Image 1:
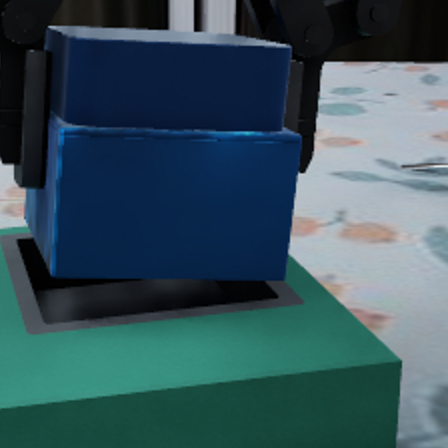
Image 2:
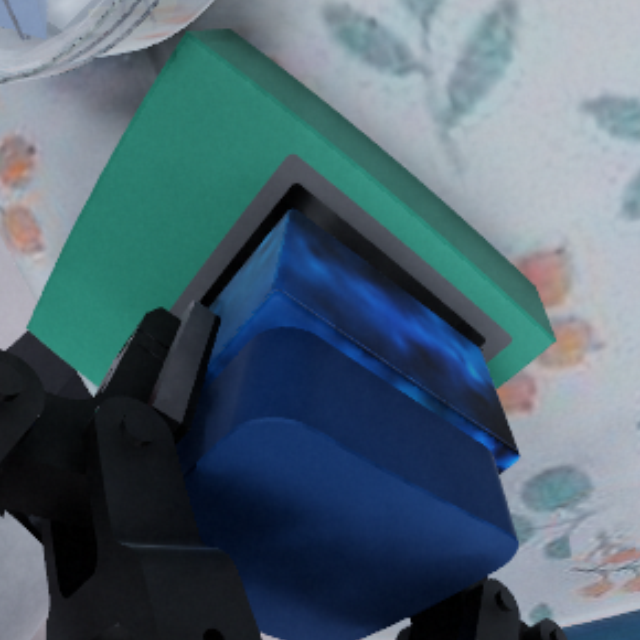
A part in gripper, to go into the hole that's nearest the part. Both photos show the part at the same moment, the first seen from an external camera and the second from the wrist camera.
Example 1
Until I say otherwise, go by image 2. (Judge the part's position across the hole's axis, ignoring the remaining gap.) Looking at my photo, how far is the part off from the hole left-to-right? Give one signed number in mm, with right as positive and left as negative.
+0.9 mm

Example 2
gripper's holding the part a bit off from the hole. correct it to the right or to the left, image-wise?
to the left

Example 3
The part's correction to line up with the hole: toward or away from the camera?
Toward

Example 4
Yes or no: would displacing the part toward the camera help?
Yes

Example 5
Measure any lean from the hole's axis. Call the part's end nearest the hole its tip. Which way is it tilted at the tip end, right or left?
left
